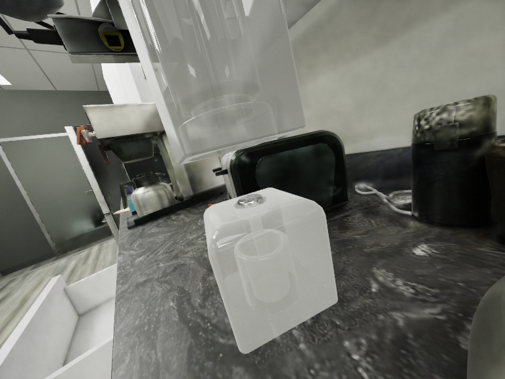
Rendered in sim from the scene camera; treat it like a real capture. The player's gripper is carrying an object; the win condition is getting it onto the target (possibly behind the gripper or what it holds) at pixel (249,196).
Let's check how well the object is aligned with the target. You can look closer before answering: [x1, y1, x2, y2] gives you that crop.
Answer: [120, 30, 310, 220]
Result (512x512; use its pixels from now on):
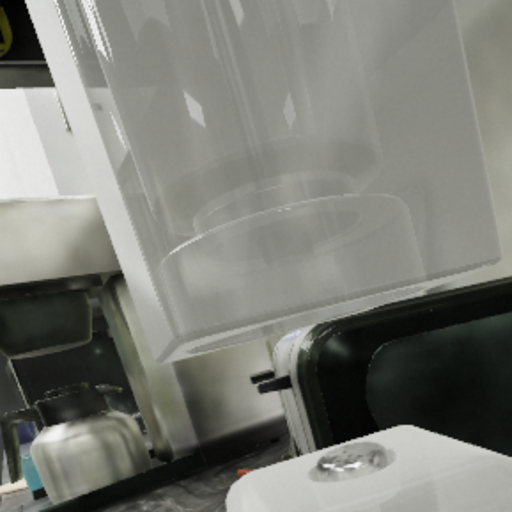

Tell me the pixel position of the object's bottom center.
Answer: [307, 321]

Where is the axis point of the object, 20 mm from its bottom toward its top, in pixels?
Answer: [271, 195]

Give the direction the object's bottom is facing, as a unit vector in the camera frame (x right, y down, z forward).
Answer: [0.26, 0.94, 0.21]

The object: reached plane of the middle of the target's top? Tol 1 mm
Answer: No

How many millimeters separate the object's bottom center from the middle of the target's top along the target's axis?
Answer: 22.3 mm

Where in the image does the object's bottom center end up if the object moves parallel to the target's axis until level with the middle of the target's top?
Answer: [339, 447]

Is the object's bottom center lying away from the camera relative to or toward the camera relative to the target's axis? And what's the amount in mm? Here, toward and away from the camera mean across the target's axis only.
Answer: Away, 1.8 mm

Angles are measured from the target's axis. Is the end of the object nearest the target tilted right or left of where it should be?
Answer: right

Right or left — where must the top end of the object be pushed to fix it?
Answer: It must be pushed to the right.

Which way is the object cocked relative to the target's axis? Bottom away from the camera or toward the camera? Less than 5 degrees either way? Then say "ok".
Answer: ok

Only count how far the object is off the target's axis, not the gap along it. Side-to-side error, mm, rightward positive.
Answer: -1.6 mm

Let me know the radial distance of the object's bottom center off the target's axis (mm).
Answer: 2.4 mm
